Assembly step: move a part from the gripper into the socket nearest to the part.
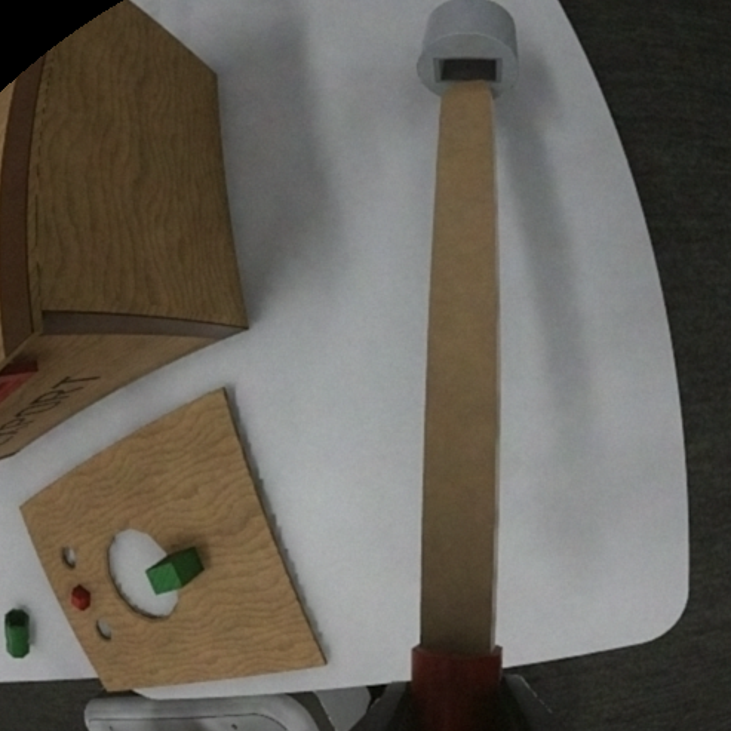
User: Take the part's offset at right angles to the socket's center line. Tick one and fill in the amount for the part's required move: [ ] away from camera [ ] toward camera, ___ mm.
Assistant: Toward camera, 3.9 mm

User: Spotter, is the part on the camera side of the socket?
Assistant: No
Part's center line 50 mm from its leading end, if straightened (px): (463, 156)

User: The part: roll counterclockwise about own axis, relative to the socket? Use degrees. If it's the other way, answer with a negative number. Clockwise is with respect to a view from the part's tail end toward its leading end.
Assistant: 11
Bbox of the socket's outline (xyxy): [438, 59, 496, 80]
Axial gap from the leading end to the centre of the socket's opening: 0.56 cm

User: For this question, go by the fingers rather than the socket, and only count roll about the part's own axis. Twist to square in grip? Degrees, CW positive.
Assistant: +13°
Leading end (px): (467, 83)
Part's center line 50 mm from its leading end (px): (467, 156)

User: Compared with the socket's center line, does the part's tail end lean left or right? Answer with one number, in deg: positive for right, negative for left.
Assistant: 1

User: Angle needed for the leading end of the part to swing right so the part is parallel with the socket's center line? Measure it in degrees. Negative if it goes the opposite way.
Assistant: 1
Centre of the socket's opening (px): (467, 69)

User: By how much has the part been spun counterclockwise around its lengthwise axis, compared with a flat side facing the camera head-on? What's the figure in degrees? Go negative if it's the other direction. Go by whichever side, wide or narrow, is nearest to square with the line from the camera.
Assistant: 13
